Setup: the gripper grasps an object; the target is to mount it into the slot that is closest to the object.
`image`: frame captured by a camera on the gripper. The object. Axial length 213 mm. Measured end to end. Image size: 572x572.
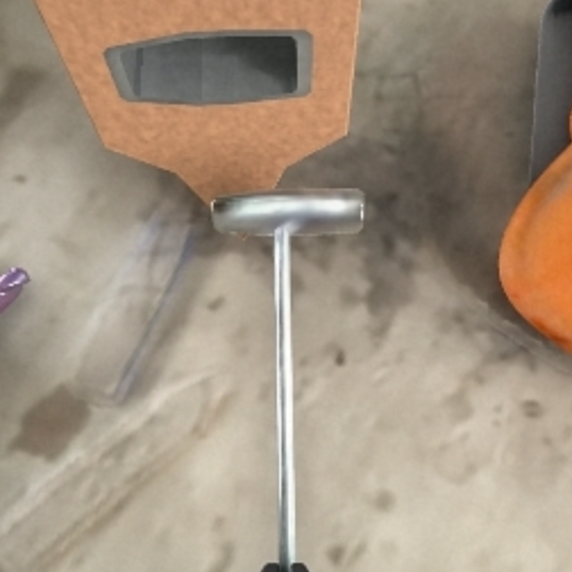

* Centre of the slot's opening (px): (211, 70)
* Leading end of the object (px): (287, 192)

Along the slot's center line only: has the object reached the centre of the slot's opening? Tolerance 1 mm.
No
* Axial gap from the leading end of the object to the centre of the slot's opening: 24.0 mm
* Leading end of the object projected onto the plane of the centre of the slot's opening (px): (284, 120)

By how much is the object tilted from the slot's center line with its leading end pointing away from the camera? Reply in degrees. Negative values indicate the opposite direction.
-9

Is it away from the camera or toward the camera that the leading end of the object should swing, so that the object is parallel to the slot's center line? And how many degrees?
Away, 9 deg

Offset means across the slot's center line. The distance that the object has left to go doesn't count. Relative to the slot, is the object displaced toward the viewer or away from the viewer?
Away from the viewer

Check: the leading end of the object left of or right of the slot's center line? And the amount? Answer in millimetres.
Right, 18.6 mm
